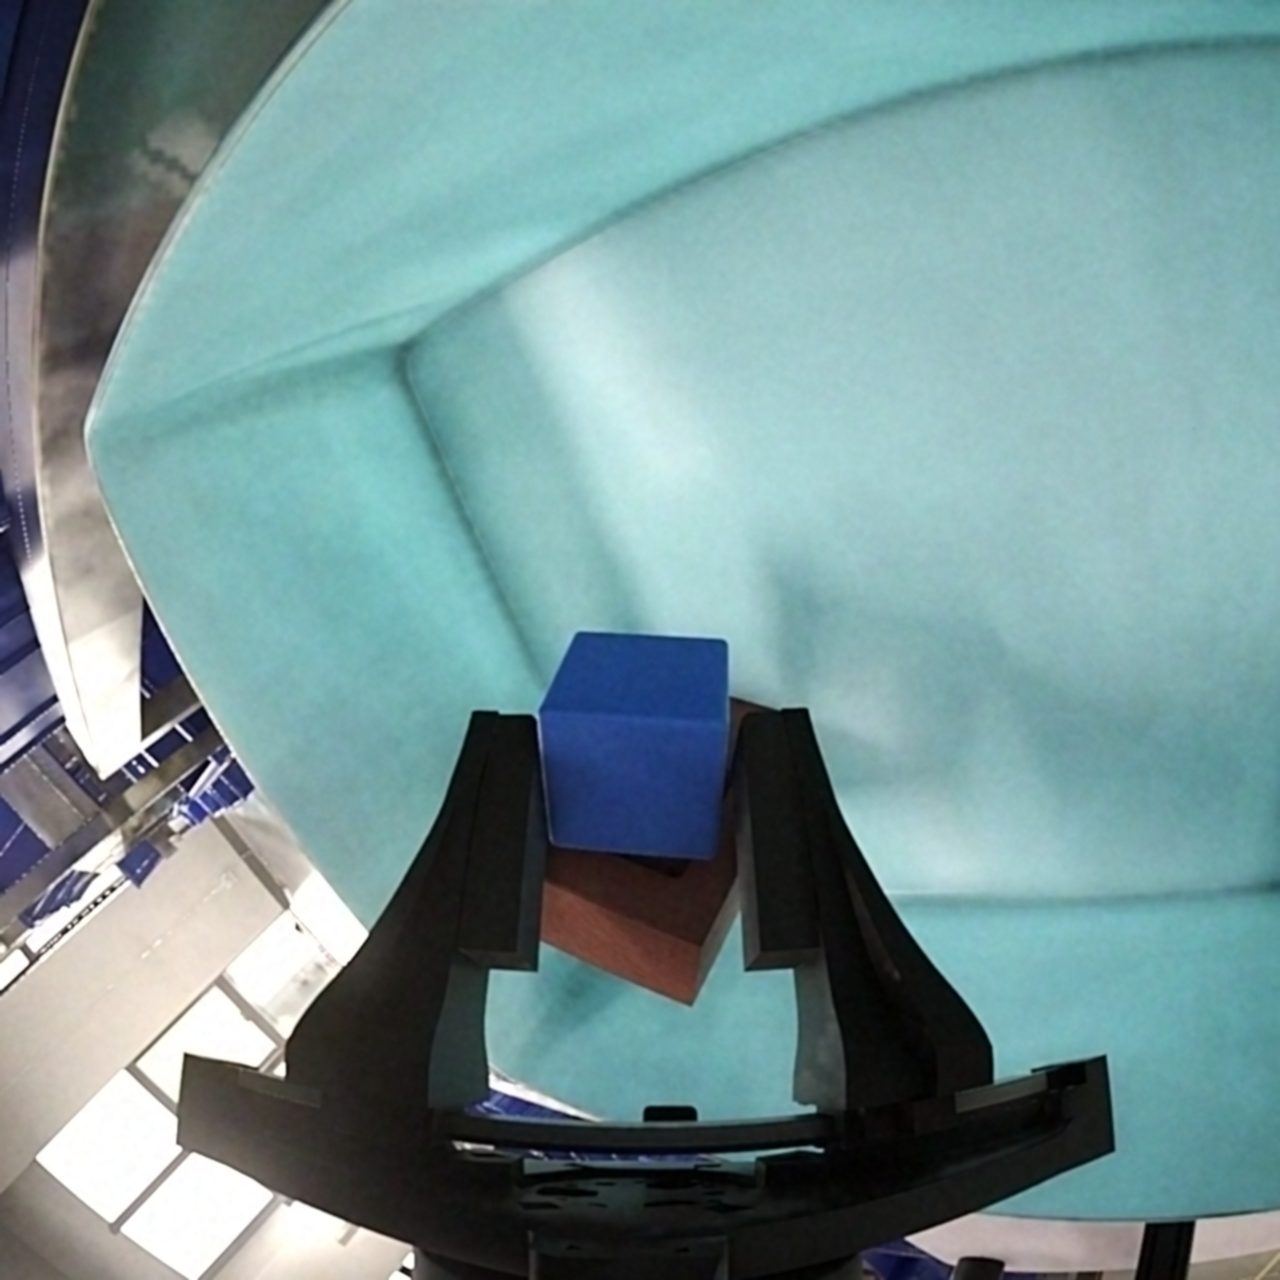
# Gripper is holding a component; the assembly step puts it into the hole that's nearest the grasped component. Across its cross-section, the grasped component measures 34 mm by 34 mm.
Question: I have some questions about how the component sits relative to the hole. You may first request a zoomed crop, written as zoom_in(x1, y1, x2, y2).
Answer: zoom_in(430, 630, 840, 1040)
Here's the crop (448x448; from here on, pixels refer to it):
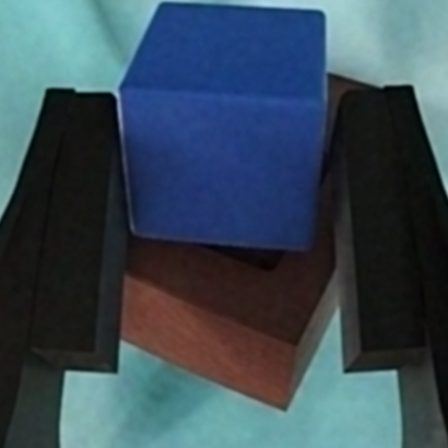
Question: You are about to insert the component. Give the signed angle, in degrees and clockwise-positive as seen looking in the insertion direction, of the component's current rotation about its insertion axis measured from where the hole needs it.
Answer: -19.5°
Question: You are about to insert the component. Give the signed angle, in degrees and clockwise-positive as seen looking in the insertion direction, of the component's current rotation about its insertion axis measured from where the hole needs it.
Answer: -19.5°
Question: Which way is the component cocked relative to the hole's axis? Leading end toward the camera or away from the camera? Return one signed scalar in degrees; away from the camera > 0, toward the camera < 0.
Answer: -6.8
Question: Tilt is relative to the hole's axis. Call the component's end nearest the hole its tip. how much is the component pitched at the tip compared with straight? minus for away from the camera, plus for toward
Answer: +6.8°
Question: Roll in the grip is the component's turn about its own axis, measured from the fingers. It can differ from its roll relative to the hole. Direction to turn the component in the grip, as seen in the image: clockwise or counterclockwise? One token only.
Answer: counterclockwise
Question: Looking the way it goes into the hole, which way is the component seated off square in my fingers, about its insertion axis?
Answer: Clockwise
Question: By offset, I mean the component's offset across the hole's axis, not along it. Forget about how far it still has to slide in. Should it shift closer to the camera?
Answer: No
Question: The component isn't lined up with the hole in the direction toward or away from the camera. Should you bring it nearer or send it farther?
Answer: Farther
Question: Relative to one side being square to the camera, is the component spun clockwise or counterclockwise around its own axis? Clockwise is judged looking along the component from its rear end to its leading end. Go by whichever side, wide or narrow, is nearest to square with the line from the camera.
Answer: Clockwise
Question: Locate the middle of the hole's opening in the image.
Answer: (230, 183)
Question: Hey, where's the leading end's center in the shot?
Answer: (231, 189)
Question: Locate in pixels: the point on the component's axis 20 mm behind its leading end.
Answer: (231, 108)
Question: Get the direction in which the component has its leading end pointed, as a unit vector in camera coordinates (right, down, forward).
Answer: [0.00, 0.90, 0.44]
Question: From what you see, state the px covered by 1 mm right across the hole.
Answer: 4.5
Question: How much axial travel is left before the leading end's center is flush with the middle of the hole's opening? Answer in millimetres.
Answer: 9.4 mm
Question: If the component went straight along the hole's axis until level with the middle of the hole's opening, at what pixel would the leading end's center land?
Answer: (230, 218)
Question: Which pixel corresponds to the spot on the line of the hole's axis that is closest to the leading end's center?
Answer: (230, 153)
